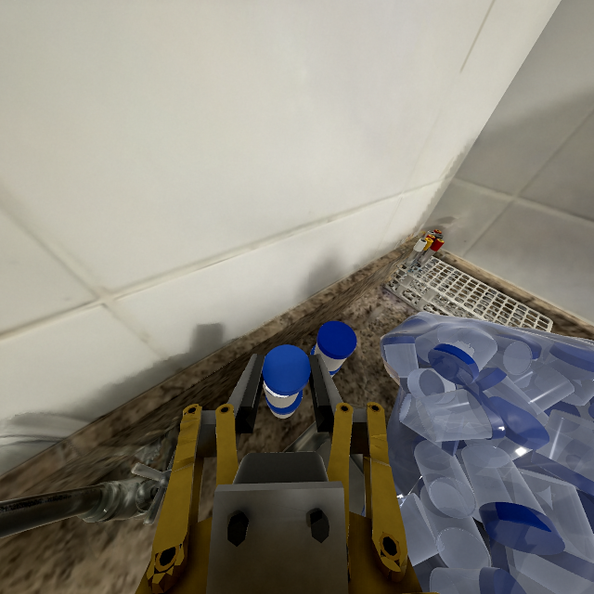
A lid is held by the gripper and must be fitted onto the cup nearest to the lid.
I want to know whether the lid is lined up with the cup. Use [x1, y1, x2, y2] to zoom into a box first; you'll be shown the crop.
[230, 330, 330, 430]
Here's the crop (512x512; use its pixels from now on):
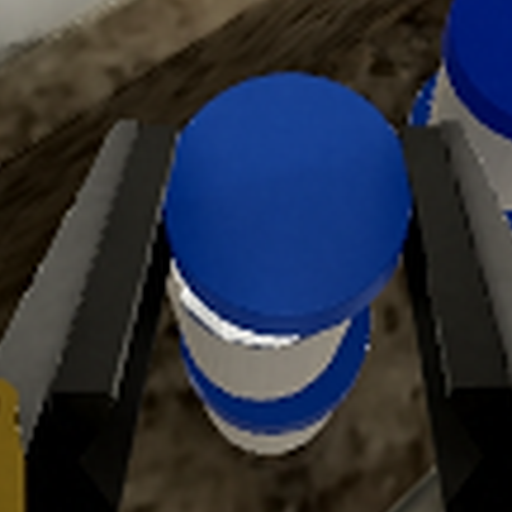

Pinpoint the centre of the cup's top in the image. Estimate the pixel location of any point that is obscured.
(268, 227)

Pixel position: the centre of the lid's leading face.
(287, 207)

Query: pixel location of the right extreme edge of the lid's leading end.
(407, 213)

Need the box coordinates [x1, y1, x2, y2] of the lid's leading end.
[166, 97, 407, 337]

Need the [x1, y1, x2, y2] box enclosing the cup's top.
[166, 131, 367, 337]

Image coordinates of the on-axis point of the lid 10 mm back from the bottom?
(288, 184)

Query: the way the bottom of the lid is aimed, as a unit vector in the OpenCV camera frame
[-0.05, 0.70, 0.72]

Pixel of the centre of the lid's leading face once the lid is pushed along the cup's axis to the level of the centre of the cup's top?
(286, 225)

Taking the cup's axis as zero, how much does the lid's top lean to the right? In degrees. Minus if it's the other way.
-2

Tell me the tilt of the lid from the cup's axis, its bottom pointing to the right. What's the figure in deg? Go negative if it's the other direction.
2

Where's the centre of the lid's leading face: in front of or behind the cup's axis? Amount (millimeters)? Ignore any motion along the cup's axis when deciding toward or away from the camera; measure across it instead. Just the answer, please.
behind, 0.6 mm
